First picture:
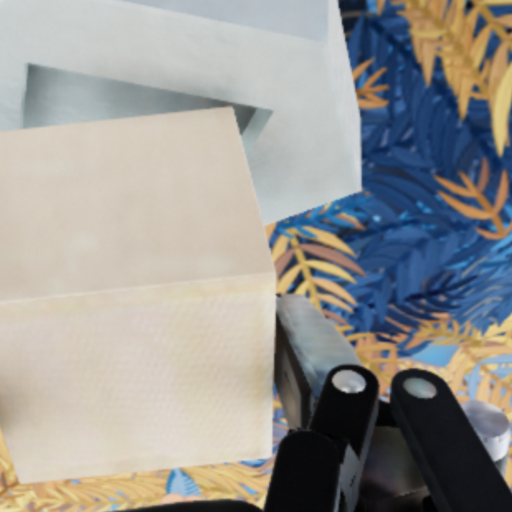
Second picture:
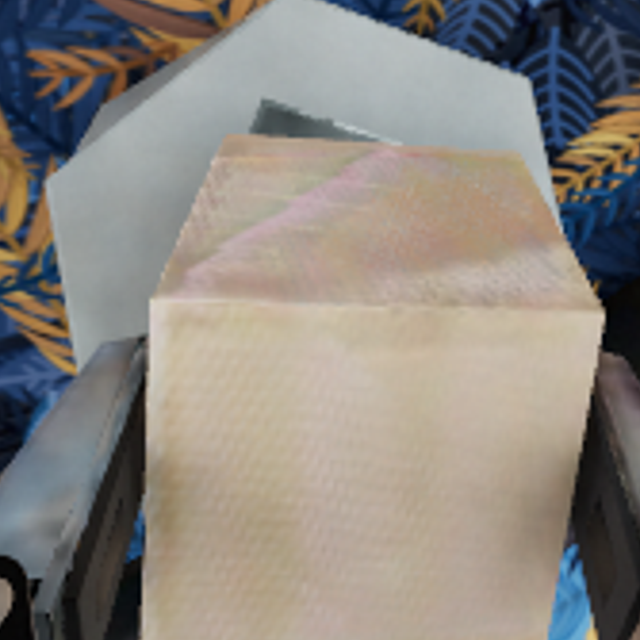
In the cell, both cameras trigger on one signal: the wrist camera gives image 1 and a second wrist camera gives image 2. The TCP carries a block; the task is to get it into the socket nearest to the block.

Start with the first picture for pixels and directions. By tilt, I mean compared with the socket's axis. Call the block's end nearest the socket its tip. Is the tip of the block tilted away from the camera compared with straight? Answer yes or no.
yes
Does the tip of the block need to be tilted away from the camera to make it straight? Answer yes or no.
no
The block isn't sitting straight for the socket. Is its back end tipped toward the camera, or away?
Toward
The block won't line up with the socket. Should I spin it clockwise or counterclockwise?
Spin it 16° clockwise.
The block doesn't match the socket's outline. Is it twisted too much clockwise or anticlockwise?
anticlockwise
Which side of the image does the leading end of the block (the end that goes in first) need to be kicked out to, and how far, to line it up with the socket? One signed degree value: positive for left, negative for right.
-7°
